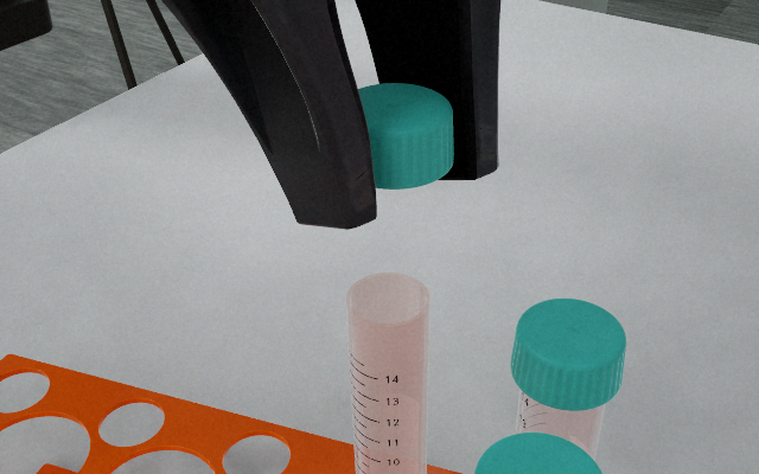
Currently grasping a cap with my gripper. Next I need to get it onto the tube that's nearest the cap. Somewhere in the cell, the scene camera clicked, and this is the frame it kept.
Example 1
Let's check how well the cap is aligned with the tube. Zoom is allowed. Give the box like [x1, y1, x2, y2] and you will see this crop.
[260, 80, 570, 390]
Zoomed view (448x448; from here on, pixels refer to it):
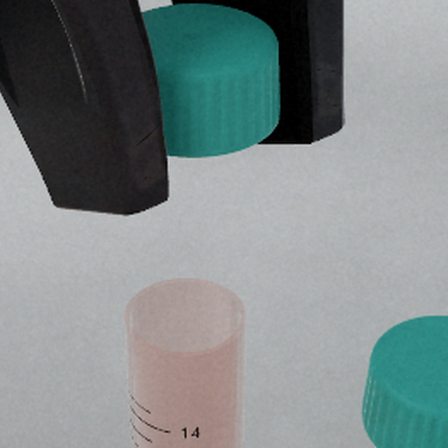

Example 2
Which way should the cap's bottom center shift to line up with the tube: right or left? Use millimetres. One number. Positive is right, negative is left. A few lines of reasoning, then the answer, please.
Bottom at [193, 114], tube at [185, 314]
Gap along the axis ≈ 30.6 mm
Pushed straight on, it lands at [193, 308]
Its miss has a component of 8.2 px right
Scale that way ≈ 7.27 px/mm
Offset = 8.2 / 7.27 = 1.1 mm
=> -1.1

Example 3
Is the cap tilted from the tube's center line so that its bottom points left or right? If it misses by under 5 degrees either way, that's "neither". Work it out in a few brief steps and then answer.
Bottom at [193, 114]
10 mm back along its center line: [193, 40]
If it were straight, that would be at [193, 40]
The difference has a component of 0.1 px right
At about 8.38 px/mm, that's 0.1 / 8.38 = 0.0 mm
Its top leans asin(0.0 / 10) = 0° that way
=> neither

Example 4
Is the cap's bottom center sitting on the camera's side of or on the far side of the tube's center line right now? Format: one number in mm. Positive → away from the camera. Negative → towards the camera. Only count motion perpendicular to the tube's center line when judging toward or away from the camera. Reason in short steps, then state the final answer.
Bottom at [193, 114], tube at [185, 314]
Gap along the axis ≈ 30.6 mm
Pushed straight on, it lands at [193, 308]
Its miss has a component of 6.0 px away from the camera
Scale that way ≈ 4.57 px/mm
Offset = 6.0 / 4.57 = 1.3 mm
=> +1.3

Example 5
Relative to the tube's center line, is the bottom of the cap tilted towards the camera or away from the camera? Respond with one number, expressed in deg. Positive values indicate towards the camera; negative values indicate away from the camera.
0

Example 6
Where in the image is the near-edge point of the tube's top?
[185, 355]

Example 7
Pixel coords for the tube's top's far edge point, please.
[185, 277]

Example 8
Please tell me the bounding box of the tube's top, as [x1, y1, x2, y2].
[123, 277, 246, 355]

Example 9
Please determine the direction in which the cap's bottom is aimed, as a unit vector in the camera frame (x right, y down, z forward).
[0.01, 0.83, 0.56]

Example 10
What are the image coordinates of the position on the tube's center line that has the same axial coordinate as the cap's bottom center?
[184, 119]
